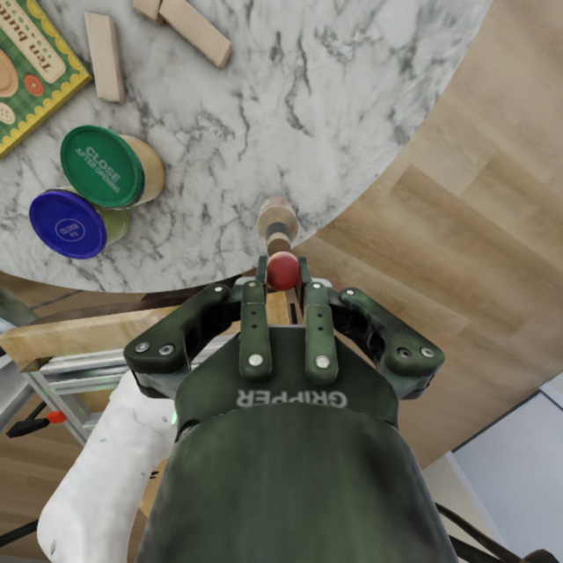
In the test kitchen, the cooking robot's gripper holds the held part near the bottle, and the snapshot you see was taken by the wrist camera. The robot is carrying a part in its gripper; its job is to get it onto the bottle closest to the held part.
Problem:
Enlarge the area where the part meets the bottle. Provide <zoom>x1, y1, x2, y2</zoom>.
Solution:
<zoom>240, 210, 340, 310</zoom>
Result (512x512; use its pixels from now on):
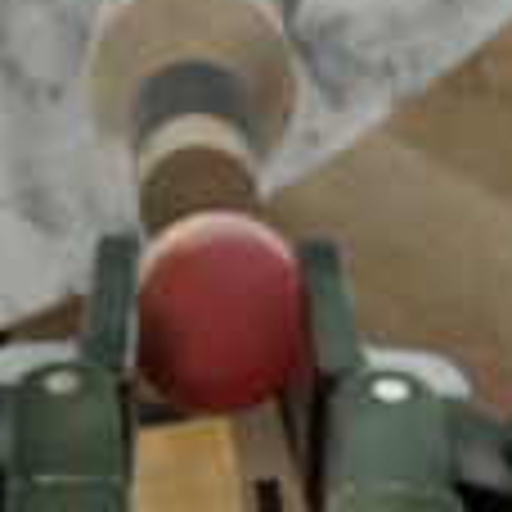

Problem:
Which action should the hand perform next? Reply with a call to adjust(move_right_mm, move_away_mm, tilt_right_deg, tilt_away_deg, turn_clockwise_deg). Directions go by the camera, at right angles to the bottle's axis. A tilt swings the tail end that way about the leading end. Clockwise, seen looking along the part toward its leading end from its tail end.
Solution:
adjust(-1.8, -2.4, -1, 9, 0)
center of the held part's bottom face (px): x=217, y=296
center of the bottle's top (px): x=198, y=205
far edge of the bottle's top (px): x=203, y=262
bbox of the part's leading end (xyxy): [133, 212, 300, 376]
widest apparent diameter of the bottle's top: 123 px
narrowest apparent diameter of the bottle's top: 116 px
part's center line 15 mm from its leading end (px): x=222, y=322
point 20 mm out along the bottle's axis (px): x=201, y=247
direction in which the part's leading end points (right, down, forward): [-0.04, -0.30, 0.95]
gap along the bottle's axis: 34 mm
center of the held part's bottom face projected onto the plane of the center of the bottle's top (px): x=210, y=217
